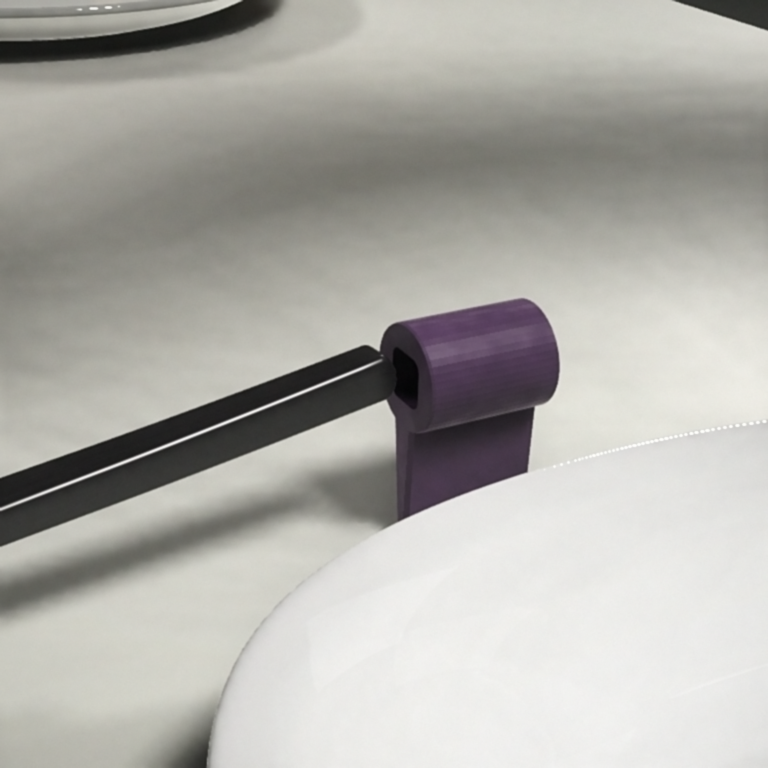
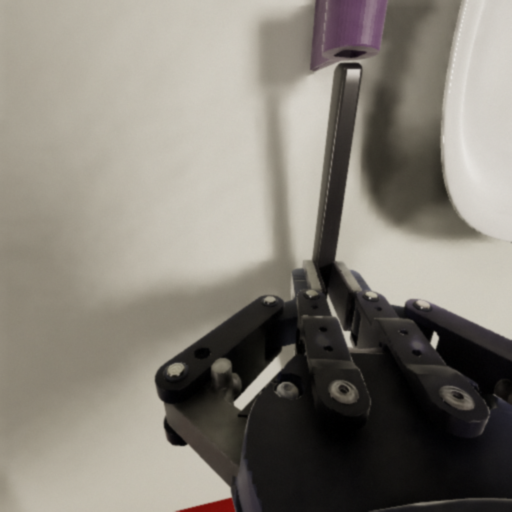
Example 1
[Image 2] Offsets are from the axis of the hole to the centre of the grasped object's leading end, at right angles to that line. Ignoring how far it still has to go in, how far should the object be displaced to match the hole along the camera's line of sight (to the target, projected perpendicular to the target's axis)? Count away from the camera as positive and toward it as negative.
+3 mm
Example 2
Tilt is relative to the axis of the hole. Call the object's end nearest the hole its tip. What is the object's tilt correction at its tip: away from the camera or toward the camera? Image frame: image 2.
The tip needs 8° away from the camera.
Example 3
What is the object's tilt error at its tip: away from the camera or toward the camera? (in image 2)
The tip is off by 8° toward the camera.
